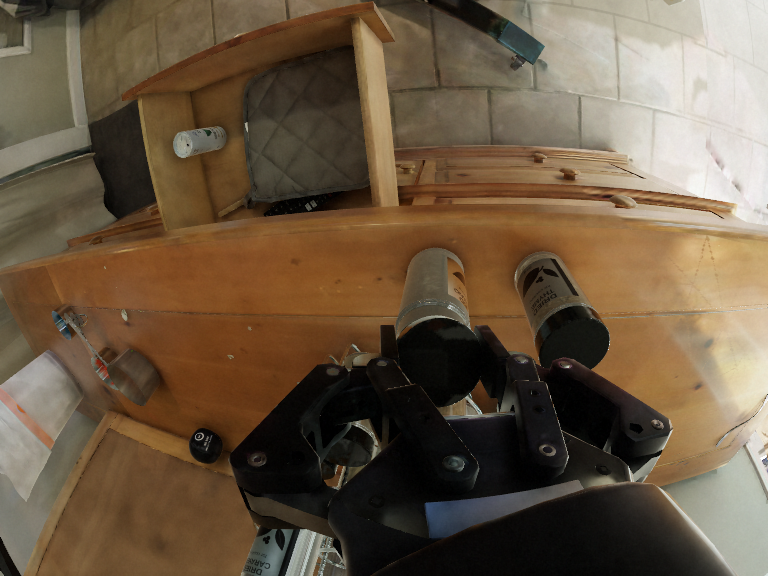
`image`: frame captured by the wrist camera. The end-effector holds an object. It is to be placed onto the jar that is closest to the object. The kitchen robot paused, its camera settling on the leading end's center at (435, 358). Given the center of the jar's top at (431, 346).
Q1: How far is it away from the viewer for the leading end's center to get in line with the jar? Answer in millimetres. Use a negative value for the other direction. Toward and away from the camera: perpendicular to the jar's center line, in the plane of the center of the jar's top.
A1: +2.6
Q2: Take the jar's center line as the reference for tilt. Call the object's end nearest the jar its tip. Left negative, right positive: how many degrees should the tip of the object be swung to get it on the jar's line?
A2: 11°
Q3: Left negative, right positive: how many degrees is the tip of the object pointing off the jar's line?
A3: -11°
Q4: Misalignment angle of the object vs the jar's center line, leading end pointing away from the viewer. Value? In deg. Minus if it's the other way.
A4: +30
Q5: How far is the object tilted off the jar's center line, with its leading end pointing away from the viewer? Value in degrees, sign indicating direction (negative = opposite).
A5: +30
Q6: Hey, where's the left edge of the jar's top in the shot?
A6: (394, 344)
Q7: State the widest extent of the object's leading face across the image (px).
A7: 87
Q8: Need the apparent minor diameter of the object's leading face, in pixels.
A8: 82
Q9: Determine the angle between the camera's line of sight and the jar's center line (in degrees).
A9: 40
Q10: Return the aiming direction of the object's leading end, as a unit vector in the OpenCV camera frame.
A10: [-0.03, 0.00, 1.00]
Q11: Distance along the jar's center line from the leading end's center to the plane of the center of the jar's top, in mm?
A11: 12.4 mm
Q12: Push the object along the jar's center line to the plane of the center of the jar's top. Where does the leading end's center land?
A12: (435, 343)
